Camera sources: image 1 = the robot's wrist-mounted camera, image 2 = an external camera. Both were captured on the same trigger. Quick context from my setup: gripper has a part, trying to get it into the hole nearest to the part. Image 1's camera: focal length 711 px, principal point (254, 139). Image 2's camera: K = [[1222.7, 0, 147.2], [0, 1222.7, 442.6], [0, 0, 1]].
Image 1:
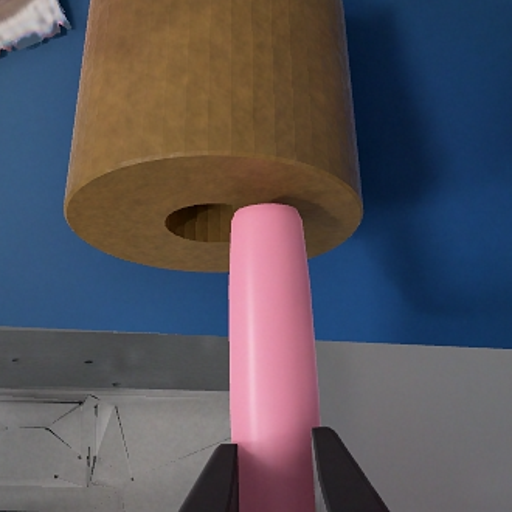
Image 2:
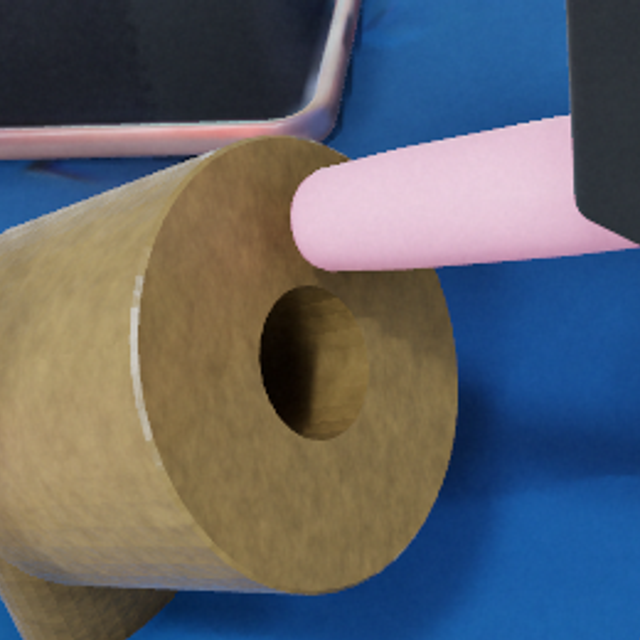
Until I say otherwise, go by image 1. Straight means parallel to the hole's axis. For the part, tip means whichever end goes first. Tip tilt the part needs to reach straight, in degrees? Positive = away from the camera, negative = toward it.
+8°
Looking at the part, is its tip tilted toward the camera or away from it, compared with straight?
toward
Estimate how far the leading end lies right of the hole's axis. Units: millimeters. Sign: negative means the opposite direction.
9.0
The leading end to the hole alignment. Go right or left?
Left
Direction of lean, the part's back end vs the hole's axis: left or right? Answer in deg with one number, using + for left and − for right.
-1
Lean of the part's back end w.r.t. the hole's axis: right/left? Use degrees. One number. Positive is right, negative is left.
1
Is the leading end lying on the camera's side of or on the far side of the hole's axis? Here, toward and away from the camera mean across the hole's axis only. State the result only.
Camera's side
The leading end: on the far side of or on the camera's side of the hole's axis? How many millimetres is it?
Camera's side, 13.4 mm
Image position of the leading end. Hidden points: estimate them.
(266, 212)
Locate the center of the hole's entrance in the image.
(214, 224)
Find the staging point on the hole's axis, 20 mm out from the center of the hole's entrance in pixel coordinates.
(213, 331)
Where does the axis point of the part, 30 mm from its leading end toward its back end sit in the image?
(274, 403)
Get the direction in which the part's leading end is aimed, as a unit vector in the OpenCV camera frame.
[-0.04, -0.93, 0.37]
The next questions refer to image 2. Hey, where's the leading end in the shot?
(319, 221)
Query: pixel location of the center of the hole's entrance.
(316, 362)
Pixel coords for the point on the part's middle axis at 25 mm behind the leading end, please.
(516, 193)
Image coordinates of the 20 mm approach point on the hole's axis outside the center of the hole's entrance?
(452, 340)
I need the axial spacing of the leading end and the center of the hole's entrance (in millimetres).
3.7 mm
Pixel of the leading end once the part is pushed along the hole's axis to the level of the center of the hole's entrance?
(296, 228)
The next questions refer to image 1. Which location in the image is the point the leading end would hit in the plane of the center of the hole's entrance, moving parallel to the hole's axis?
(265, 193)
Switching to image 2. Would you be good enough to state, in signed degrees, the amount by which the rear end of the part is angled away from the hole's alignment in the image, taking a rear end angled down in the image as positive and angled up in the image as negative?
+6°
